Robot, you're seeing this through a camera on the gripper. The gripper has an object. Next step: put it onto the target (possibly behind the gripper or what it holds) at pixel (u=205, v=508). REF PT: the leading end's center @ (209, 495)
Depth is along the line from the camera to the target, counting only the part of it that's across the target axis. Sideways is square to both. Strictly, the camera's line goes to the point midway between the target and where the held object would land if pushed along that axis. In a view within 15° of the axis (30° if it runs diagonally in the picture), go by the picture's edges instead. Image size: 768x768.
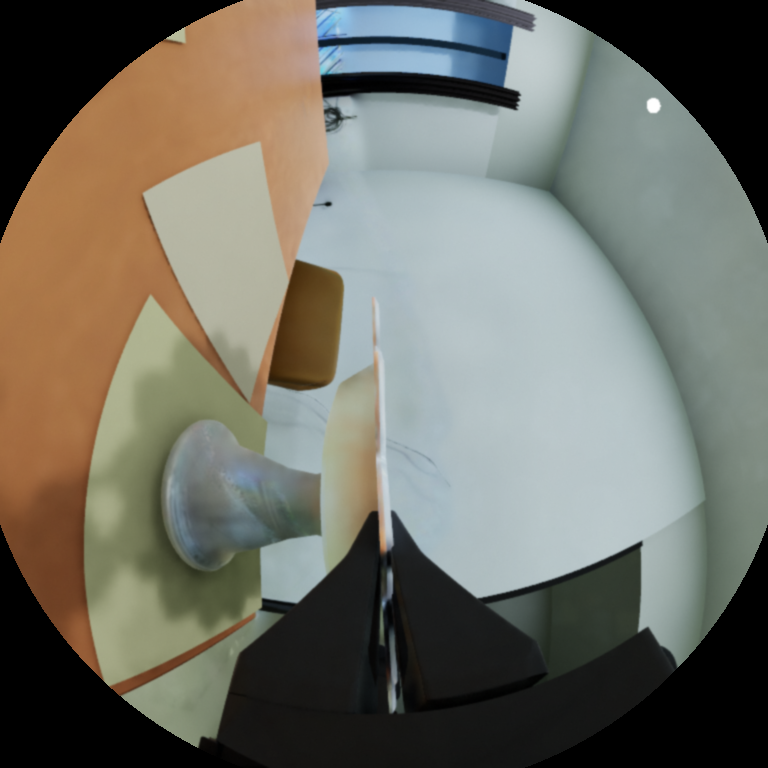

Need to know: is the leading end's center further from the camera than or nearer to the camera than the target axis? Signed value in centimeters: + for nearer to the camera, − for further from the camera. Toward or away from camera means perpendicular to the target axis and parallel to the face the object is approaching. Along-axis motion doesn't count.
+1.17
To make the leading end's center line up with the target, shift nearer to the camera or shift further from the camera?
further
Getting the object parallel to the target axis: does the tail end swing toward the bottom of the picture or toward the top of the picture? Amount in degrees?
0.4° down
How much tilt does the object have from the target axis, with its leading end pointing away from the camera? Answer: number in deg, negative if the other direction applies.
-1.0
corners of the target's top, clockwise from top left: (150, 293), (268, 422), (262, 607), (106, 688)
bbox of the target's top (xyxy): [106, 293, 268, 688]
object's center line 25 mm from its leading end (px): (232, 498)
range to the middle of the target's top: 30.1 cm
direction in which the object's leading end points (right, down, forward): [-1.00, 0.03, -0.04]
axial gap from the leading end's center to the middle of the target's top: 1.17 cm
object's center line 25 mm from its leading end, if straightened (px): (231, 498)
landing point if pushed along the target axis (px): (200, 494)
